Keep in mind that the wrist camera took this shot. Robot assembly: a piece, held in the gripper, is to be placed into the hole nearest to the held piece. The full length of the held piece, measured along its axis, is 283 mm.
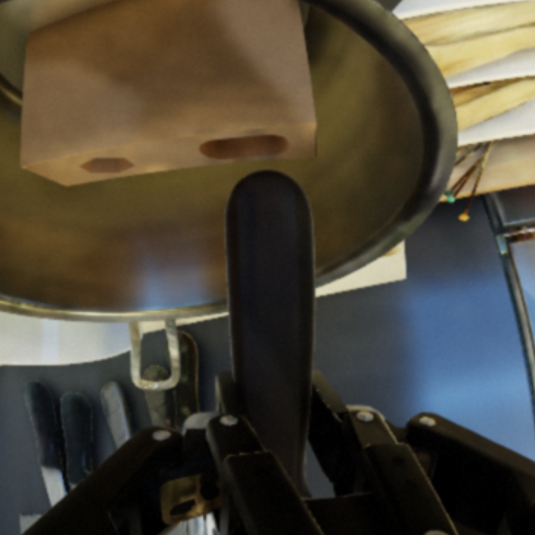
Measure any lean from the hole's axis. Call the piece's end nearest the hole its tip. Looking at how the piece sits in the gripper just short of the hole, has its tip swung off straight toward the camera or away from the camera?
Its tip has swung 4° toward the camera.
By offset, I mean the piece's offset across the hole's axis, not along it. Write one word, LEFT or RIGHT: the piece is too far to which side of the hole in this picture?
RIGHT
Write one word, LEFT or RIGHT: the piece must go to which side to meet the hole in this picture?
LEFT
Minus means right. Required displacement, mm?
6.6 mm
